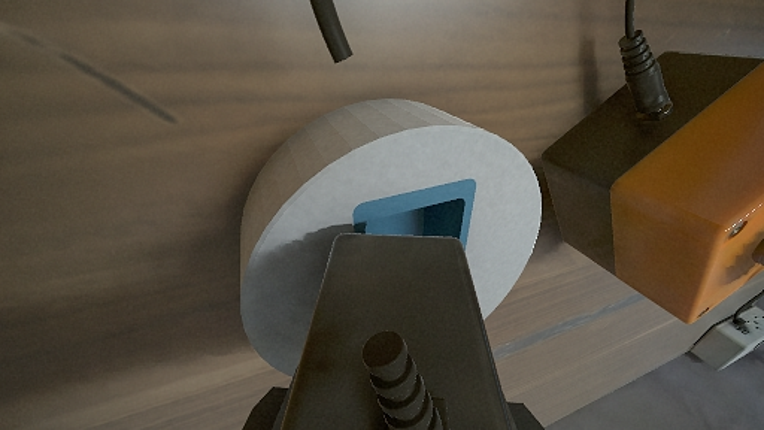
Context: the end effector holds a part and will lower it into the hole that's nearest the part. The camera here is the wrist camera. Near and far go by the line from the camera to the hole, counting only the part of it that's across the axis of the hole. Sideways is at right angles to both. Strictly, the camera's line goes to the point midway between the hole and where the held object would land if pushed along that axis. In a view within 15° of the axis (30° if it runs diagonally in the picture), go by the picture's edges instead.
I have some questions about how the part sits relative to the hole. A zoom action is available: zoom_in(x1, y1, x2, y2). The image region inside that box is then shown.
zoom_in(260, 80, 610, 430)
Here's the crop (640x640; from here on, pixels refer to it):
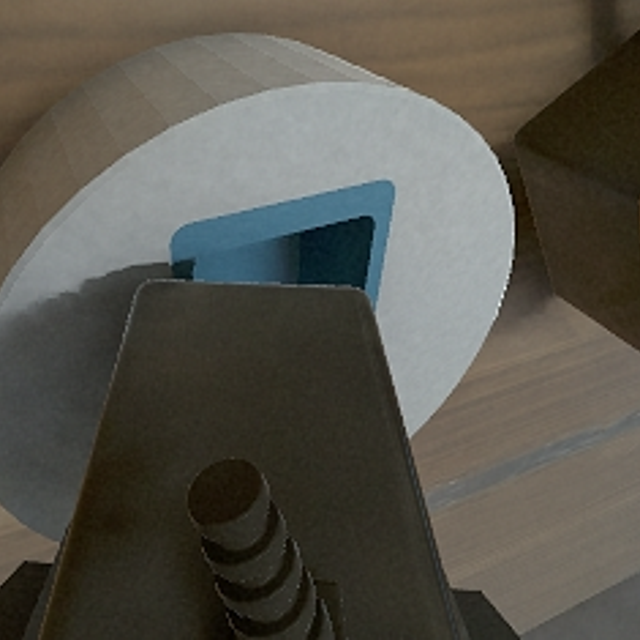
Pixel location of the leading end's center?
(246, 420)
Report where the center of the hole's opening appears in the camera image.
(282, 373)
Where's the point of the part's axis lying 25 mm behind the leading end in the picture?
(243, 602)
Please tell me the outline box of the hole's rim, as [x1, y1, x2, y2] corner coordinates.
[191, 212, 377, 499]
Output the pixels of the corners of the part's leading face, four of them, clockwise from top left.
(138, 272), (369, 280), (319, 522), (164, 514)
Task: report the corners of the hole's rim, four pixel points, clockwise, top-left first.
(191, 258), (377, 212), (341, 447), (209, 499)
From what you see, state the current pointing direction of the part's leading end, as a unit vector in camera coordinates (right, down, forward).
[0.05, -0.57, 0.82]
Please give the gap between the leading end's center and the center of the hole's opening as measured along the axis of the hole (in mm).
9.2 mm
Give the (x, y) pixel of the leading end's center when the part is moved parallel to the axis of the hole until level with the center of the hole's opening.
(224, 378)
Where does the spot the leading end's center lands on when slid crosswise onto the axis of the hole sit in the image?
(308, 412)
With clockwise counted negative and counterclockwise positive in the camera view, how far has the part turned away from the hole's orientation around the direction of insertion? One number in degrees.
-1.8°
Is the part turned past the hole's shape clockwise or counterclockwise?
clockwise
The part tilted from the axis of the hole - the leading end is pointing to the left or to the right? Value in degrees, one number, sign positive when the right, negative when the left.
23.3
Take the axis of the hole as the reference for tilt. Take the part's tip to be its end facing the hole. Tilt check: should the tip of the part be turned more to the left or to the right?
left
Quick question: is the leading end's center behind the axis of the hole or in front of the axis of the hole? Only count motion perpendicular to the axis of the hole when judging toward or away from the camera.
In front
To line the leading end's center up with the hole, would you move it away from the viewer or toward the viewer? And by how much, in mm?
Away, 7.2 mm
